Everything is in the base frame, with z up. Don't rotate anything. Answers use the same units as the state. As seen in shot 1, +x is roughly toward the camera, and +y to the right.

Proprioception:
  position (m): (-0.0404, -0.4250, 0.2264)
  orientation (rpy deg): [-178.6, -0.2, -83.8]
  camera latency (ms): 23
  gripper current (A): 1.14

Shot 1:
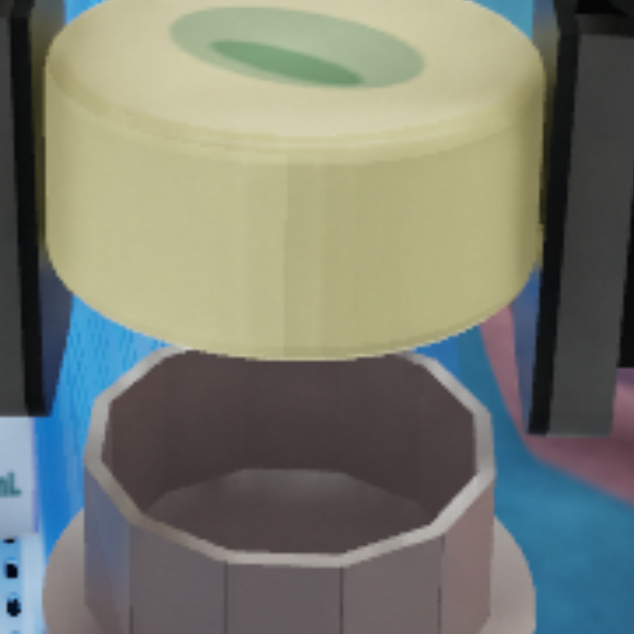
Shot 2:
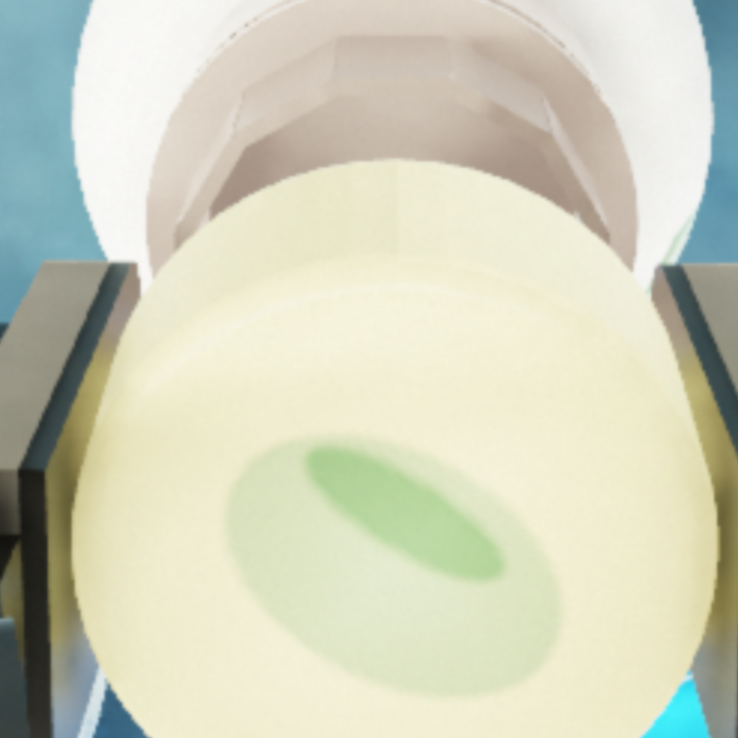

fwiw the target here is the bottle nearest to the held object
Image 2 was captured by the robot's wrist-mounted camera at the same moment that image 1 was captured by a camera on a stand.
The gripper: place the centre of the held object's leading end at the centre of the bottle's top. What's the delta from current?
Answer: (0.0041, 0.0006, -0.0151)
